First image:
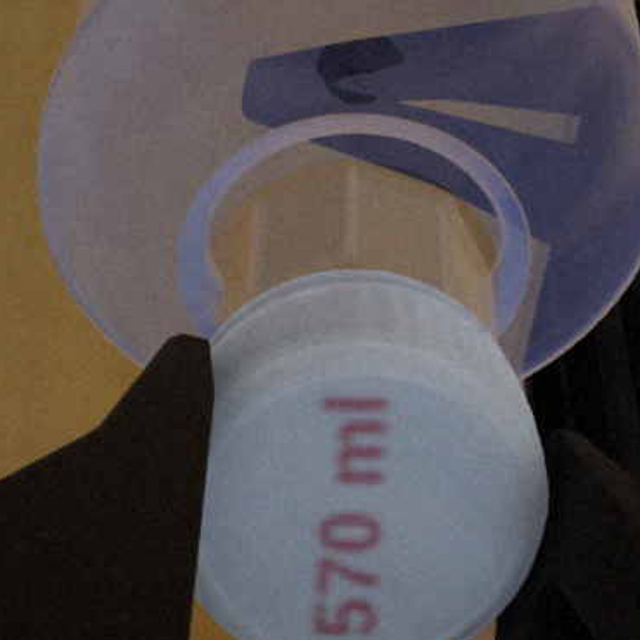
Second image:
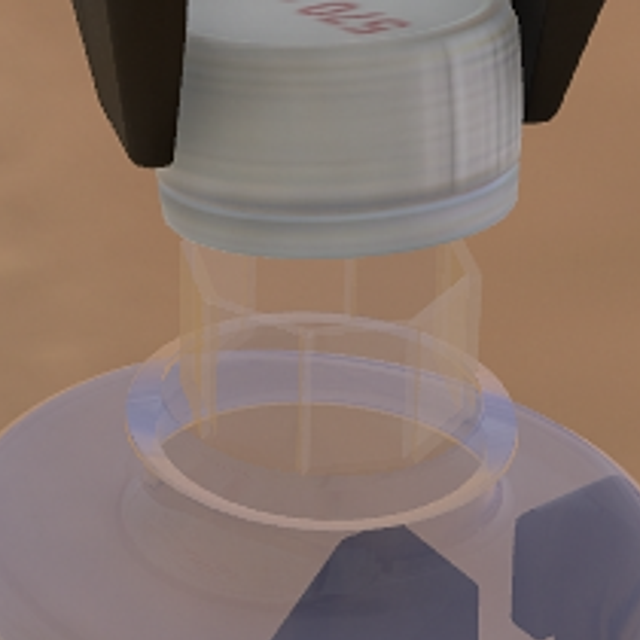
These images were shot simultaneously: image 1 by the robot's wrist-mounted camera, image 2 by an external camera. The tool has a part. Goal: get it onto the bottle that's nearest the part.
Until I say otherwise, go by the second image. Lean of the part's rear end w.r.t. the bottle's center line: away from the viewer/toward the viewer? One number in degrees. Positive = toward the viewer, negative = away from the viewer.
-13
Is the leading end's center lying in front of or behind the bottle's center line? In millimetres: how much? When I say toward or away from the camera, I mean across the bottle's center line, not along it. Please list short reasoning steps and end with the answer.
The second image: leading end at [340, 208], bottle at [330, 258]
The first image: leading end at [351, 423], bottle at [354, 367]
Let g be the gap along the axis, d the offset away from the second image's camera, and s the offset to the right in the second image
s ≈ 0.8 mm
In the second image it looks 4.5 mm out along the axis: 0.86 g + 0.51 d = 4.5
In the first image it looks 5.3 mm out along the axis: 0.63 g - 0.65 d + 0.43 s = 5.3
Solving: g = 6.2 mm, d = -1.6 mm
Answer: 1.6 mm in front
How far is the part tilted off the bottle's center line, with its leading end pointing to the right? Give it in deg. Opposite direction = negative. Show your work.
Leading end at [340, 208]
10 mm back along its center line: [334, 99]
If it were straight, that would be at [344, 109]
The difference has a component of 10.4 px to the left
At about 11.3 px/mm, that's 10.4 / 11.3 = 0.9 mm
Its rear end leans asin(0.9 / 10) = 5° that way, so its leading end points to the right
Answer: 5
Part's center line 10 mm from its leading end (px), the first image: [355, 473]
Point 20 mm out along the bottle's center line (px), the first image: [352, 510]
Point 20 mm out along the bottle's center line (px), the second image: [337, 61]
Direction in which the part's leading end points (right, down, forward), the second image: [0.04, 0.92, 0.38]
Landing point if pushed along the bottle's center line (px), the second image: [338, 267]
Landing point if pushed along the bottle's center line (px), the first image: [352, 381]
